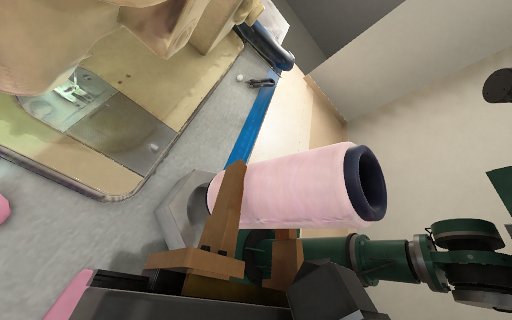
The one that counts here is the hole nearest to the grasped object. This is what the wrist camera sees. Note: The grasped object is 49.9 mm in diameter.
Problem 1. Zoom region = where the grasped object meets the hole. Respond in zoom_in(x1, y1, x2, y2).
zoom_in(120, 20, 420, 320)
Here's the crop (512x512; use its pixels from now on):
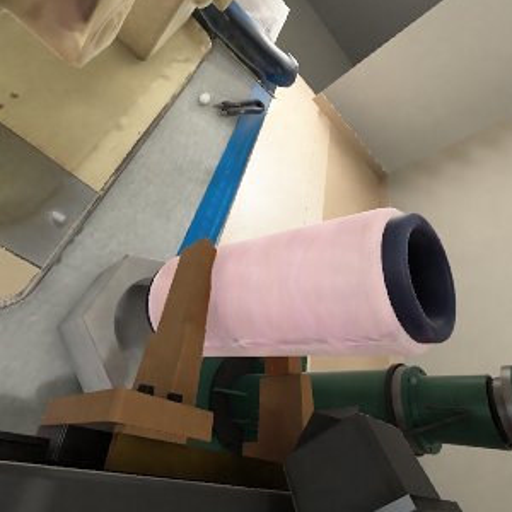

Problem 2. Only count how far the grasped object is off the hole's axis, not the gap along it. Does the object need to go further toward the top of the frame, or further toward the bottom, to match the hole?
Further toward the bottom

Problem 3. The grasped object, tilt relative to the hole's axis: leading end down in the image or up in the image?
Up

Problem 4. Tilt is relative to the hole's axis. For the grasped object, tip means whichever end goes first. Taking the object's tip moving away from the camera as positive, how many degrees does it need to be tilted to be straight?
-3.9°

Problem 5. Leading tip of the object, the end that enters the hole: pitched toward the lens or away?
Away

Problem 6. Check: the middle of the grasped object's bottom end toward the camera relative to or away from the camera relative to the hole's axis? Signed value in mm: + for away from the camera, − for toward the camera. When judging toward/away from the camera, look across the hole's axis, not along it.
4.1

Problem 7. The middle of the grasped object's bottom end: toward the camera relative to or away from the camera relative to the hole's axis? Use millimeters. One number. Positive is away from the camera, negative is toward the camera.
4.1
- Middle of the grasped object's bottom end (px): (187, 303)
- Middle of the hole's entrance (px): (159, 321)
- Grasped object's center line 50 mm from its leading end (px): (254, 296)
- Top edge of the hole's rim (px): (148, 277)
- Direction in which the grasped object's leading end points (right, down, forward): [-0.63, 0.21, 0.74]
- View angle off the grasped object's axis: 31.7°
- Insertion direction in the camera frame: [-0.65, 0.32, 0.68]
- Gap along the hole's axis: 24.4 mm
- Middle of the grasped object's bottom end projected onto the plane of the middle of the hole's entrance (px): (163, 311)
